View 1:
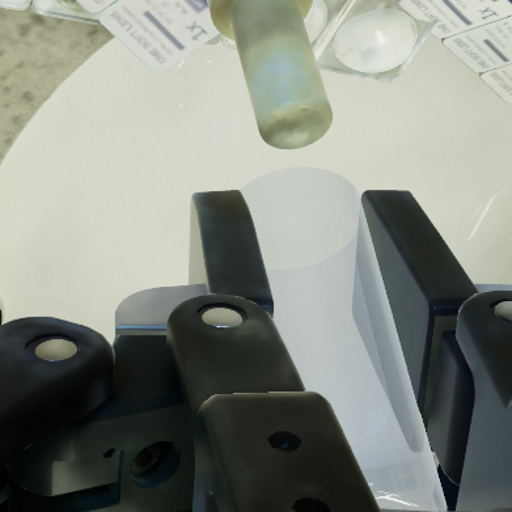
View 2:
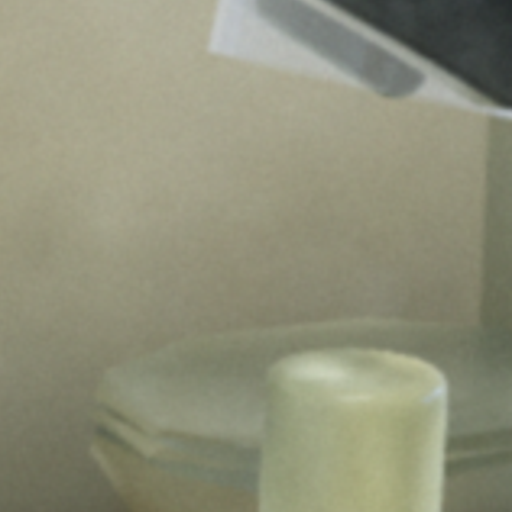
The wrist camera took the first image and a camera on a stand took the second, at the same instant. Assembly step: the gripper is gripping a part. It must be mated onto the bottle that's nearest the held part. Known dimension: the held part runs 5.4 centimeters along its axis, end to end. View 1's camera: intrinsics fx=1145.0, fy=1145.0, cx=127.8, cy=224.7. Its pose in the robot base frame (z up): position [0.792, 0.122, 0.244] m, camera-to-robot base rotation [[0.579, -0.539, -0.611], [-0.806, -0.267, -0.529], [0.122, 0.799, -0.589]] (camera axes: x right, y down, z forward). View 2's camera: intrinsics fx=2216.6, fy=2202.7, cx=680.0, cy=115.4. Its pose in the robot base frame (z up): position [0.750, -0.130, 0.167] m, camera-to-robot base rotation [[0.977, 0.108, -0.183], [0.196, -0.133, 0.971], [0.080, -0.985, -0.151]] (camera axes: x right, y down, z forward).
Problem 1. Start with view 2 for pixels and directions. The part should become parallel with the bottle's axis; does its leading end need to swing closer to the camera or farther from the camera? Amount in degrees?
7 deg farther
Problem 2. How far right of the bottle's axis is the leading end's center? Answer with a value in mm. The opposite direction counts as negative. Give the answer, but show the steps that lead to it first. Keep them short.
Leading end at x=364, y=85, bottle at x=357, y=368
Gap along the axis ≈ 18.4 mm
Pushed straight on, it lands at x=348, y=349
Its miss has a component of 9.8 px left
Scale that way ≈ 14.97 px/mm
Offset = 9.8 / 14.97 = 0.7 mm
Answer: -0.7
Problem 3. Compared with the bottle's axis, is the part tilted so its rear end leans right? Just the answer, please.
yes
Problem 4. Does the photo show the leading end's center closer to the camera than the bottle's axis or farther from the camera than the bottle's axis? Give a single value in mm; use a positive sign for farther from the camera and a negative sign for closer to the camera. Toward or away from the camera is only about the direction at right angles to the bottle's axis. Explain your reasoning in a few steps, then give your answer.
View 2: leading end at x=364, y=85, bottle at x=357, y=368
View 1: leading end at x=292, y=220, bottle at x=297, y=128
Let g be the gap along the axis, d the offset away from view 2's camera, and s the offset to the right in view 2
s ≈ -0.7 mm
In view 2 it looks 19.0 mm out along the axis: 0.96 g + 0.27 d = 19.0
In view 1 it looks -4.4 mm across the axis (right is positive): -0.83 d + 0.55 s = -4.4
Solving: g = 18.4 mm, d = 4.8 mm
Answer: +4.8
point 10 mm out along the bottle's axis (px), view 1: x=310, y=177
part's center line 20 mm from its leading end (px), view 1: x=314, y=318
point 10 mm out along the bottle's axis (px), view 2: x=365, y=222
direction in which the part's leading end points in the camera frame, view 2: [-0.22, 0.98, 0.01]
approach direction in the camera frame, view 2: [-0.08, 0.99, 0.15]
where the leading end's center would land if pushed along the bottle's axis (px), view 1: x=268, y=128
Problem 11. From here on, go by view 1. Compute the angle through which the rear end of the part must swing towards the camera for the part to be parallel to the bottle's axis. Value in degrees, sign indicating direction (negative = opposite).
-11
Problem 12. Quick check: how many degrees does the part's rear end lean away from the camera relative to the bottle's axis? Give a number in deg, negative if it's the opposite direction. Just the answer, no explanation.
-11
